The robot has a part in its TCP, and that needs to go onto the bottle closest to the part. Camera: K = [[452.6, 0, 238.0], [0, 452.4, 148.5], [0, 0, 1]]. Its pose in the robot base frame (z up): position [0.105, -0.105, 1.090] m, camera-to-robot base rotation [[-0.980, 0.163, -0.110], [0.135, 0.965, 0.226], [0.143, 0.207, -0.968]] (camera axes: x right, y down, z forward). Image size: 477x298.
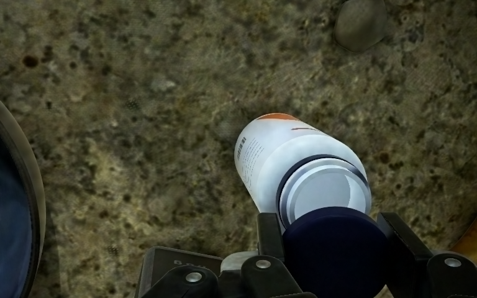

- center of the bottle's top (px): [330, 208]
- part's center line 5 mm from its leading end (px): [334, 264]
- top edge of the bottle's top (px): [332, 167]
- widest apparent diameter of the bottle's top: 84 px
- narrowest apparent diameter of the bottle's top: 76 px
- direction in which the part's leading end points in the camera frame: [0.00, -0.34, 0.94]
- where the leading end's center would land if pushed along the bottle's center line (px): [311, 230]

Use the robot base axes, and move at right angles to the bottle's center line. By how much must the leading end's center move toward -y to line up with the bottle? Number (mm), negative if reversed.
7.7

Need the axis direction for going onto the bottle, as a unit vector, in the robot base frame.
[0.00, 0.00, -1.00]

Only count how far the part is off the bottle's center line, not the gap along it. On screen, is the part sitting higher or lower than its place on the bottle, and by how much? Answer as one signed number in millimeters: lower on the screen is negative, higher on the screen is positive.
-8.8 mm

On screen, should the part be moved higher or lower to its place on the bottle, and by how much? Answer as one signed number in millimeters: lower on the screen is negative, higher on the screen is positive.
+8.8 mm

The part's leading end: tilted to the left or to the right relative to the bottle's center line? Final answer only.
right

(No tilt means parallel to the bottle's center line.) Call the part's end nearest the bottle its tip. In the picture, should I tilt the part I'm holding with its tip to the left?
Yes

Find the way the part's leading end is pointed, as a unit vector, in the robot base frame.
[-0.16, -0.12, -0.98]

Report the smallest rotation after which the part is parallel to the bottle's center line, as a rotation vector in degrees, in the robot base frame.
[7, -9, 0]

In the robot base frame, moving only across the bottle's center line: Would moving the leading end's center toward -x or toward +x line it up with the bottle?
-x

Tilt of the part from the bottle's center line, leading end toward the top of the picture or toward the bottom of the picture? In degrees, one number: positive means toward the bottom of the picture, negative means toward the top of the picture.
-8
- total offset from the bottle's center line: 11.4 mm
